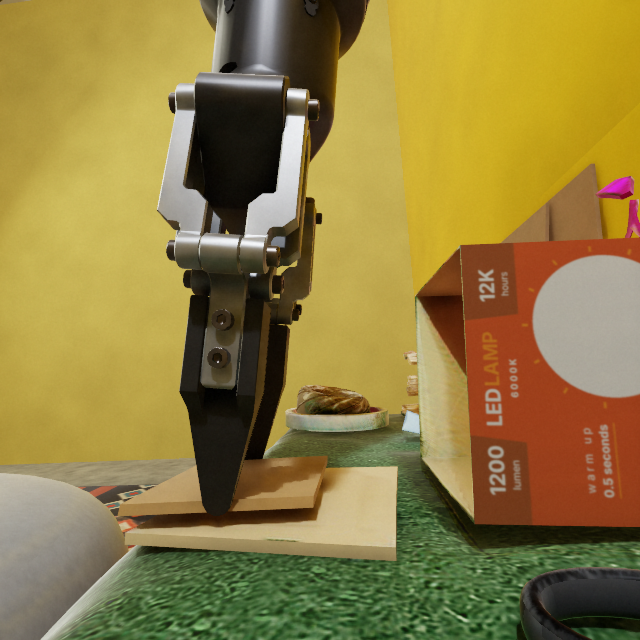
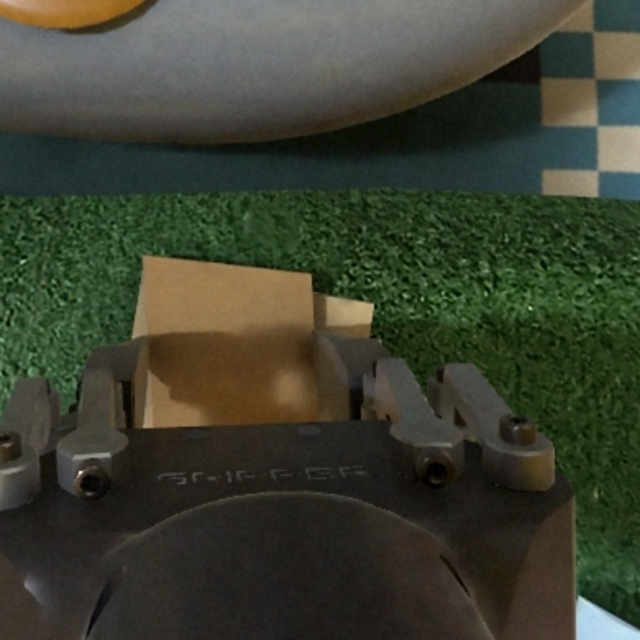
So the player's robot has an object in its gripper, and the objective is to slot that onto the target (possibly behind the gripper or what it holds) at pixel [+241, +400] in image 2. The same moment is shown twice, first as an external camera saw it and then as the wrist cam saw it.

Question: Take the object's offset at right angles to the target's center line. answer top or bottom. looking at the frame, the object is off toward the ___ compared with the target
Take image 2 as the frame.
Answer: top
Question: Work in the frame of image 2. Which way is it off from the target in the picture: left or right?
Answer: Left
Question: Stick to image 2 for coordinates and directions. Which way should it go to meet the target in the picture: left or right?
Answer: Right
